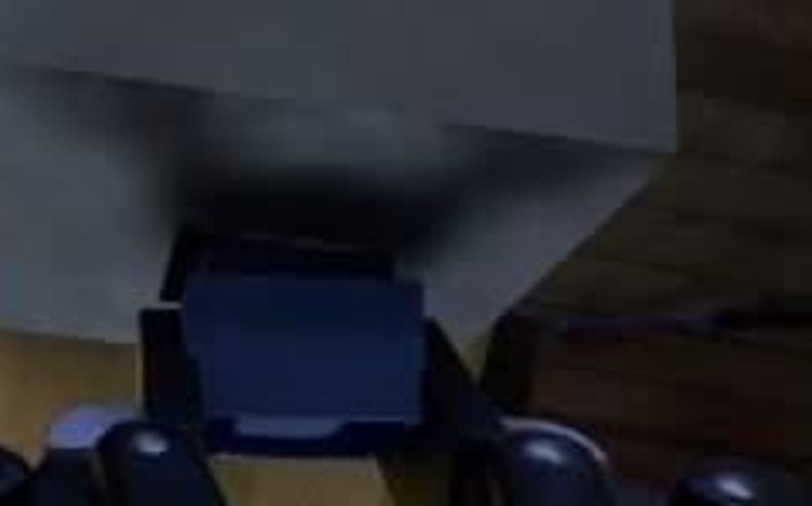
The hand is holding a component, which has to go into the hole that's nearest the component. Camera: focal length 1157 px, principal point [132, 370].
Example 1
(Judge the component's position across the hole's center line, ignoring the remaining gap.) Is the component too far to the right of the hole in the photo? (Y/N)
Y
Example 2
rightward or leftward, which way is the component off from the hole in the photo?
rightward
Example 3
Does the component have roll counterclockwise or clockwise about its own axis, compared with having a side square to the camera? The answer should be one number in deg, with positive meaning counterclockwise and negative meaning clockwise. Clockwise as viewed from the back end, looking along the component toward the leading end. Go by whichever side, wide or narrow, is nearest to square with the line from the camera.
-9
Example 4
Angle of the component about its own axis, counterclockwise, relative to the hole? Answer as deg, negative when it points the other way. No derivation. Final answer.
3
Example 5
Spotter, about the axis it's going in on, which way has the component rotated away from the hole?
Counterclockwise
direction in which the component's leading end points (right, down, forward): [0.03, -0.97, 0.25]
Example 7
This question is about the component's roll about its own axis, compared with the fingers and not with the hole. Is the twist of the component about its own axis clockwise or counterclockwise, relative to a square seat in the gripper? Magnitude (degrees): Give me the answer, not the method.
2 deg counterclockwise
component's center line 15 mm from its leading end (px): [288, 379]
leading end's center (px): [287, 280]
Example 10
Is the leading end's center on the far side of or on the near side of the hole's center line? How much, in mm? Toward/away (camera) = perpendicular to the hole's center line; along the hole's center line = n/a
15 mm to the near side
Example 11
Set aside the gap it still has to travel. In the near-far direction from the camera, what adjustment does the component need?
Move it farther from the camera.
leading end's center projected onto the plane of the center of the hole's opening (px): [290, 239]
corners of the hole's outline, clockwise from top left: [179, 221], [398, 250], [343, 324], [157, 300]
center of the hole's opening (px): [268, 277]
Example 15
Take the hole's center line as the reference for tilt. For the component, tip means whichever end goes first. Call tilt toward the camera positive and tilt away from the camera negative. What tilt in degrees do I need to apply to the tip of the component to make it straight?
-4°
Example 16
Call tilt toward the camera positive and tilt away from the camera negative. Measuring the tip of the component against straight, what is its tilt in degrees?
+4°
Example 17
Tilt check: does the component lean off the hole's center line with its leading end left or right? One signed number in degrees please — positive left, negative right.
4
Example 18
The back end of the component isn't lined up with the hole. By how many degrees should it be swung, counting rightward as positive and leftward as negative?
-4°
